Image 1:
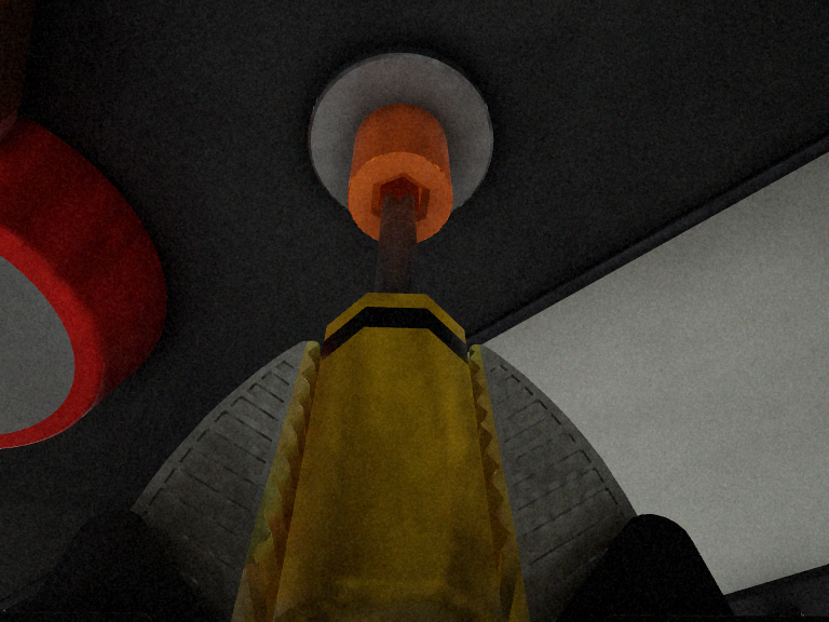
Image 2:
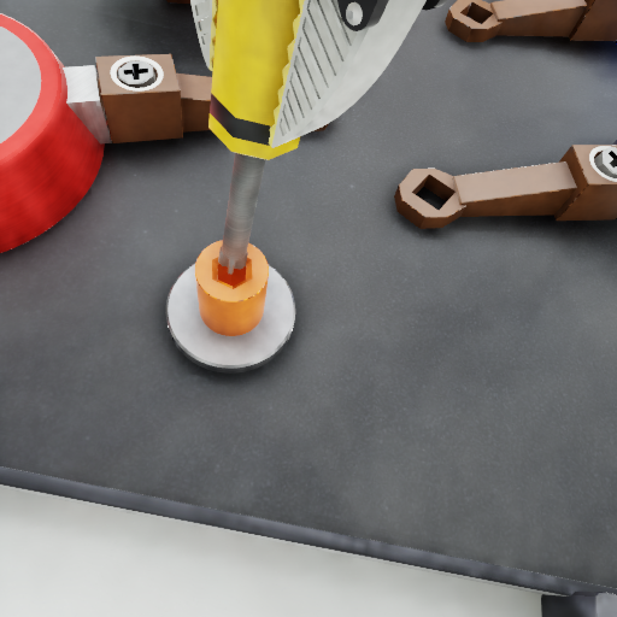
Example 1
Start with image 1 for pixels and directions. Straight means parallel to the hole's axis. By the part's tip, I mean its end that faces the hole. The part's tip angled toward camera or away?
away
